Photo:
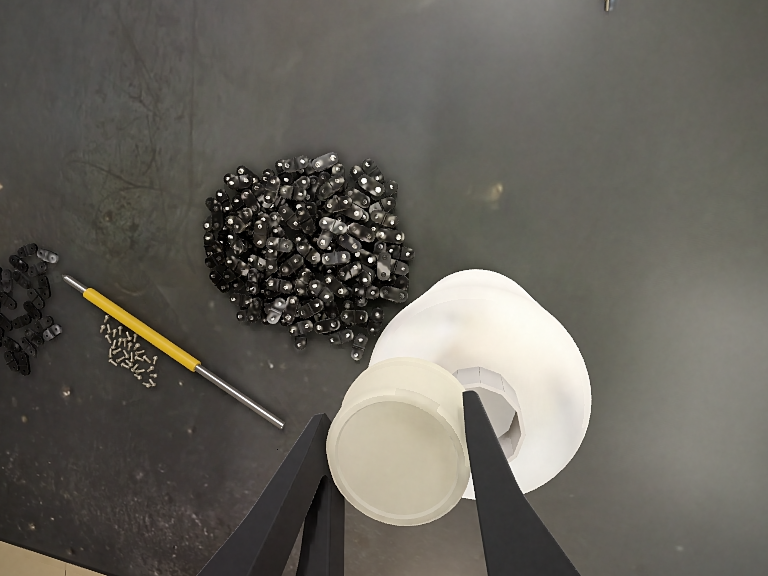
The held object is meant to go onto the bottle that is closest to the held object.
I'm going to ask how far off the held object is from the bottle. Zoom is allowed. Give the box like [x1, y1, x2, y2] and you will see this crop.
[220, 176, 620, 576]
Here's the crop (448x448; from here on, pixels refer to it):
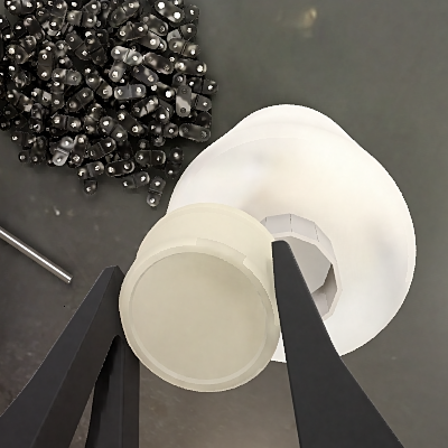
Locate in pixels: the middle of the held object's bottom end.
(211, 272)
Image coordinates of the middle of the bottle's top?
(287, 282)
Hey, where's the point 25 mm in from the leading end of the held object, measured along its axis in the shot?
(196, 318)
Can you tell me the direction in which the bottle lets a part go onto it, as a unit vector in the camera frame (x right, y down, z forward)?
[0.20, -0.08, 0.98]
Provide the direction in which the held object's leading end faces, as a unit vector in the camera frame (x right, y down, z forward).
[0.19, -0.12, 0.98]
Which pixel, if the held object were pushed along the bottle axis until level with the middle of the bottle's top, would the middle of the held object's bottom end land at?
(220, 247)
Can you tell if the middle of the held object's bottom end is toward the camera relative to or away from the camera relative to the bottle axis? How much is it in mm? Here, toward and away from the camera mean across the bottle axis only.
toward, 7 mm
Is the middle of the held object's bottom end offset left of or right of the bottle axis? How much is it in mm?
left, 22 mm
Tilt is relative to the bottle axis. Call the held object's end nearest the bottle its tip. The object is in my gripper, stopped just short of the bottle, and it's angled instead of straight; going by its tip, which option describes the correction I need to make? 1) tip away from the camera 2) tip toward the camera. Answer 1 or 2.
1
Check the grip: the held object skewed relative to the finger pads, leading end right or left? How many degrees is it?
0°
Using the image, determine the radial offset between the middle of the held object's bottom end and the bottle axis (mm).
23 mm
